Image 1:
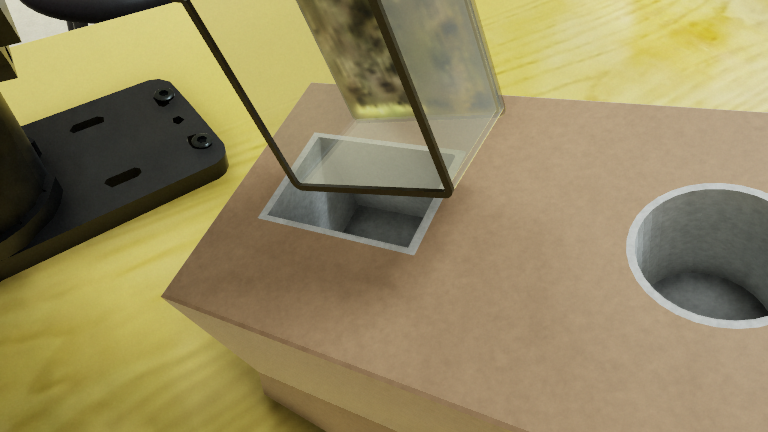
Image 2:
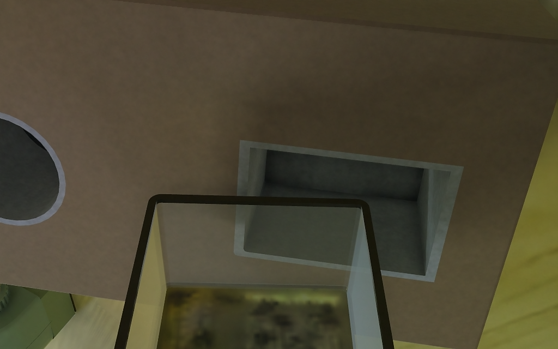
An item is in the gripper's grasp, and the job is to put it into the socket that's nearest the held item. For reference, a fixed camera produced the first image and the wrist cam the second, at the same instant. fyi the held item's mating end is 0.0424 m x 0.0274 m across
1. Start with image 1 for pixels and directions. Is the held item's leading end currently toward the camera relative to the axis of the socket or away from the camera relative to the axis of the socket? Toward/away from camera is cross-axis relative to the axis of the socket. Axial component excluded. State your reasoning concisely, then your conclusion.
Image 1: leading end at (399, 155), socket at (358, 185)
Image 2: leading end at (256, 243), socket at (340, 214)
Let g be the gap along the axis, d the offset away from image 1's camera, and s the offset to the right in image 1
s ≈ 11.9 mm
In image 1 it looks 1.4 mm out along the axis: 0.72 g + 0.69 d - 0.04 s = 1.4
In image 2 it looks -16.6 mm across the axis (right is positive): 0.7 d - 0.72 s = -16.6
Solving: g = 13.6 mm, d = -11.5 mm
So: Toward
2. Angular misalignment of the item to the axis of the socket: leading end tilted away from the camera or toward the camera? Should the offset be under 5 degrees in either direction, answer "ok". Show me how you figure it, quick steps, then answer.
If it were straight, the item would be seen about 47° from end-on
It's seen about 60° from end-on
Its tail end leans 60 - 47 = 13° away from the camera, so its leading end points toward the camera
So: Toward
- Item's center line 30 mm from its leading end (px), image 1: (343, 30)
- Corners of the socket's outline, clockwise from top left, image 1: (318, 136), (455, 154), (409, 248), (267, 215)
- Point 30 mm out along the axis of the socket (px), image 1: (308, 98)
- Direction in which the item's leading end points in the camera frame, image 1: [0.37, 0.73, 0.58]
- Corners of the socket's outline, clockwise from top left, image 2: (248, 147), (451, 171), (425, 276), (243, 251)
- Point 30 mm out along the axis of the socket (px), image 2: (332, 305)
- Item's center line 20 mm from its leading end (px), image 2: (254, 324)
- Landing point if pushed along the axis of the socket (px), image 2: (266, 207)
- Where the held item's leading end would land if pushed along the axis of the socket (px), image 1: (416, 193)
